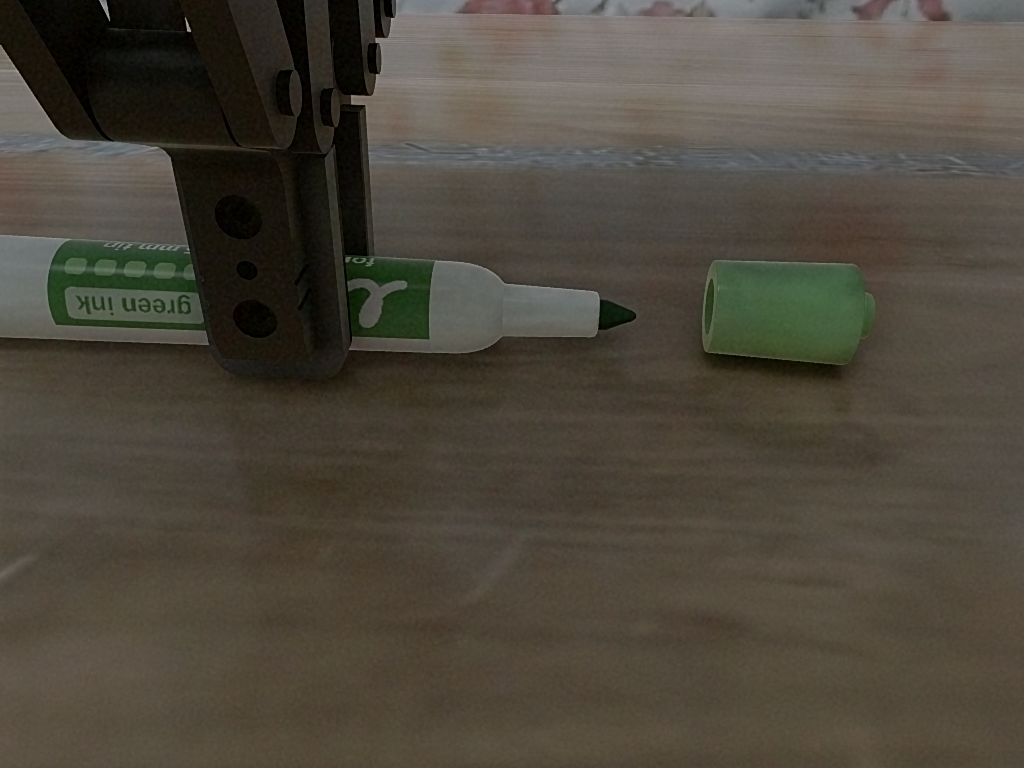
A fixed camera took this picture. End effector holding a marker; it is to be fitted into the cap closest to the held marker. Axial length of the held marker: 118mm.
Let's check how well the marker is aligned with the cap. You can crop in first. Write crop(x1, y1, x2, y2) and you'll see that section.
crop(430, 130, 790, 490)
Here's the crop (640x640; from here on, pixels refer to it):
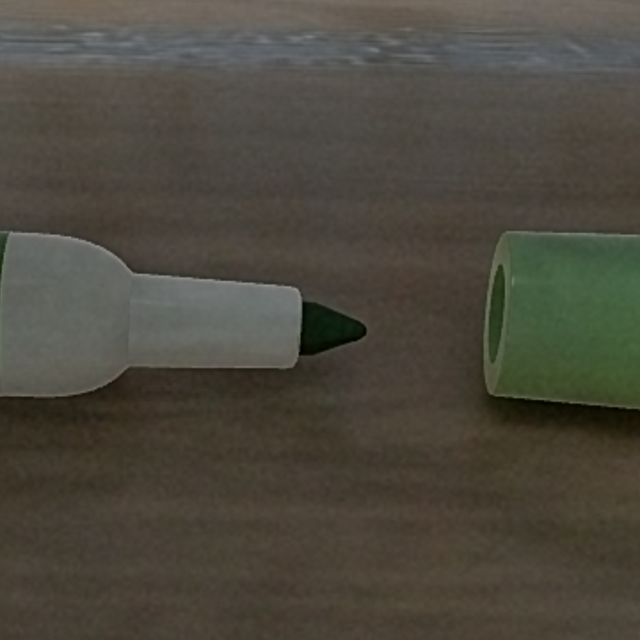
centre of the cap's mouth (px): (496, 313)
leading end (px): (365, 331)
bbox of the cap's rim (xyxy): [488, 263, 505, 363]
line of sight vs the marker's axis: 83 degrees
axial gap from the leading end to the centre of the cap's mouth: 12.2 mm
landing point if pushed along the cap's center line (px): (492, 338)
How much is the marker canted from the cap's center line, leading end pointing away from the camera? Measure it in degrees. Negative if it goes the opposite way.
4
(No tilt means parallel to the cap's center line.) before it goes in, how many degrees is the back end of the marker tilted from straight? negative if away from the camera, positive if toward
+4°
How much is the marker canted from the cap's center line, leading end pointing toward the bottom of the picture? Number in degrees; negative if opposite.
-1
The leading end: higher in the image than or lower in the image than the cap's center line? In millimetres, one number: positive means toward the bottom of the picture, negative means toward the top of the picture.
2.4
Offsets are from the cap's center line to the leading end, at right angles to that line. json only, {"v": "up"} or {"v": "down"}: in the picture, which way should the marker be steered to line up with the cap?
{"v": "up"}
